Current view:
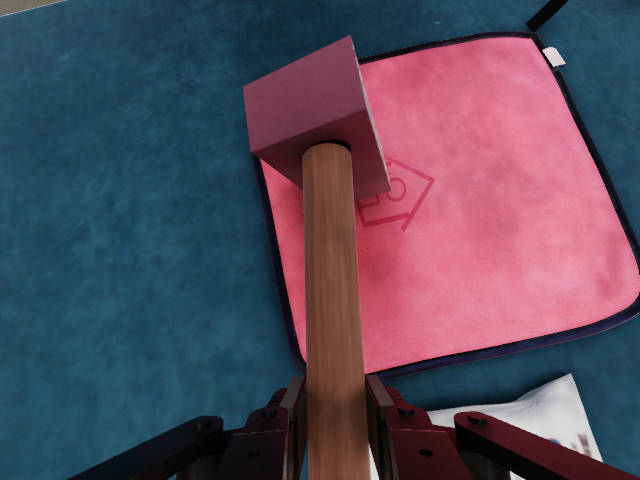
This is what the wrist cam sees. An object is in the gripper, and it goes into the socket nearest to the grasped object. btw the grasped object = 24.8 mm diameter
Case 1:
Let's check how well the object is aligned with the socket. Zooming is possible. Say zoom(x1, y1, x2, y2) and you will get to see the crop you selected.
zoom(220, 30, 480, 290)
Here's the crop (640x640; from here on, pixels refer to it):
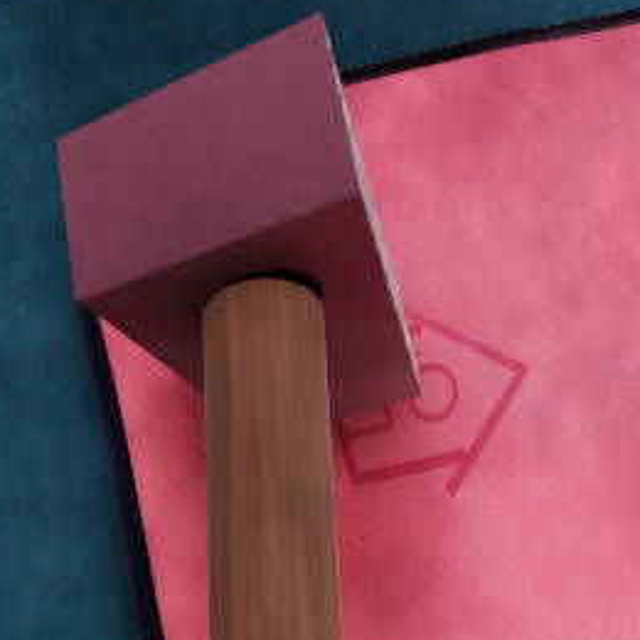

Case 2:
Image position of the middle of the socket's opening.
[262, 304]

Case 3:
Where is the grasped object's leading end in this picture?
[262, 306]

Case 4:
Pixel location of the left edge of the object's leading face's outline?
[205, 311]

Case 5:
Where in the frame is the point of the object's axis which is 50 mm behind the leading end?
[272, 543]

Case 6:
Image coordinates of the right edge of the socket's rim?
[323, 292]

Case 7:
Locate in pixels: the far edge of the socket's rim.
[267, 332]

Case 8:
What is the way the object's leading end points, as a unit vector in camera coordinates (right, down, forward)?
[-0.03, -0.98, 0.20]

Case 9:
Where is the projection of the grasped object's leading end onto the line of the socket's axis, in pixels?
[264, 314]

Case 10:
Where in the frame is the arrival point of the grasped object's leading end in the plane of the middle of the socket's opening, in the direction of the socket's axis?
[260, 296]

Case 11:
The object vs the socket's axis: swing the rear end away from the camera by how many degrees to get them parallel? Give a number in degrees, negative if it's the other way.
1

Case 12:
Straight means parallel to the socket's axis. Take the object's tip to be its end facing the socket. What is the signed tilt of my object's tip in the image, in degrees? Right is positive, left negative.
7°

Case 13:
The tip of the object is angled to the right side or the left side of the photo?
It is angled to the right side.
